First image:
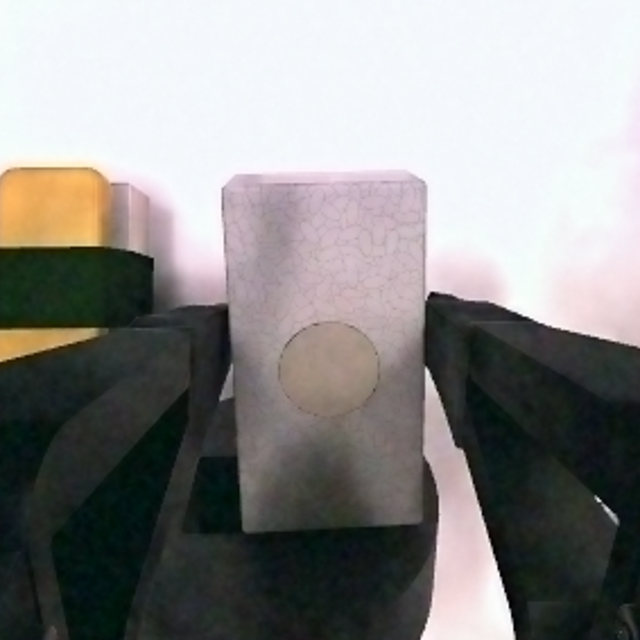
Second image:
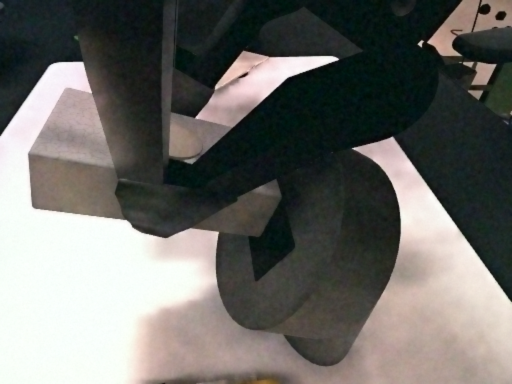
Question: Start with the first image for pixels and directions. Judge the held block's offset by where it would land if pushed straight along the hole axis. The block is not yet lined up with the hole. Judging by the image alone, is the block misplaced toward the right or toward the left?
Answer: Toward the right

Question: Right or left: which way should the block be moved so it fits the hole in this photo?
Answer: left

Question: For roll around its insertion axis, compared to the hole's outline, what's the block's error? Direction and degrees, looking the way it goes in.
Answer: Counterclockwise 2°

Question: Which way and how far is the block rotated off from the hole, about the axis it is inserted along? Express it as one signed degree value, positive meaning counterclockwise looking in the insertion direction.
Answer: +2°

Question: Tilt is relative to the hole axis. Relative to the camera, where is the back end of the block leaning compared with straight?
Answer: Away from the camera

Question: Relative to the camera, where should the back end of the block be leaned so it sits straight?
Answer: Toward the camera

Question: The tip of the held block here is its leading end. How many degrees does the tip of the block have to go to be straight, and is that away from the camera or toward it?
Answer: 13°, away from the camera

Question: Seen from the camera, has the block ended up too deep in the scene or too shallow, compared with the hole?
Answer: Too shallow

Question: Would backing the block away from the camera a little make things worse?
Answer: No
